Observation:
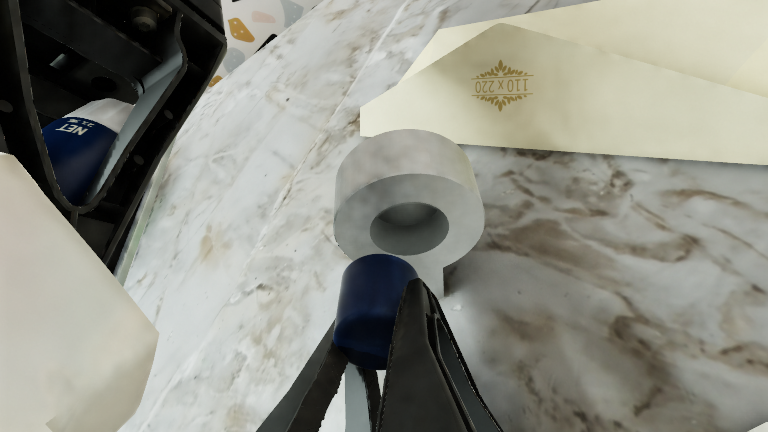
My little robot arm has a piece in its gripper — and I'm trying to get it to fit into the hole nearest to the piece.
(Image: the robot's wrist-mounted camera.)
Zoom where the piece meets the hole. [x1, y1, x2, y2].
[220, 110, 510, 400]
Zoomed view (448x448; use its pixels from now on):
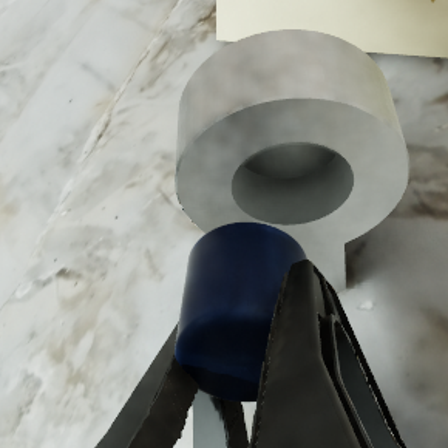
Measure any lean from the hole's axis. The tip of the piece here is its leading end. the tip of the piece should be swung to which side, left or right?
left
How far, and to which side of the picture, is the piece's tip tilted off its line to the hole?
3° to the right
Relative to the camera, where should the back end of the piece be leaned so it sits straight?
Away from the camera
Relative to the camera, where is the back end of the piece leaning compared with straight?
Toward the camera
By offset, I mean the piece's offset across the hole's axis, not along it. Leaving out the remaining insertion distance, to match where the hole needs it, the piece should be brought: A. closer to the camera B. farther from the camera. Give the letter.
A
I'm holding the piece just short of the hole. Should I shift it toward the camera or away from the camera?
I should shift it toward the camera.
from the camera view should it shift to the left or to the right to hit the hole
to the right
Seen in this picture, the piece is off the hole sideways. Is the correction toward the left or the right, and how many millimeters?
Toward the right, 11 mm
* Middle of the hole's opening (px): (292, 186)
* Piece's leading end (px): (248, 267)
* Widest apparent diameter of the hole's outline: 123 px
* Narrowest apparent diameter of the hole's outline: 82 px
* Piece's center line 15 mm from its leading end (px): (245, 320)
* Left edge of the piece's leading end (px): (188, 269)
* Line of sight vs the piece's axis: 44°
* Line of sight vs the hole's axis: 48°
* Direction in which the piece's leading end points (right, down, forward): [0.03, -0.57, 0.82]
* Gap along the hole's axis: 16 mm
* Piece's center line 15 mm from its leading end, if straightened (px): (250, 329)
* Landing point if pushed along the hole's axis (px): (245, 212)
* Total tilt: 12°
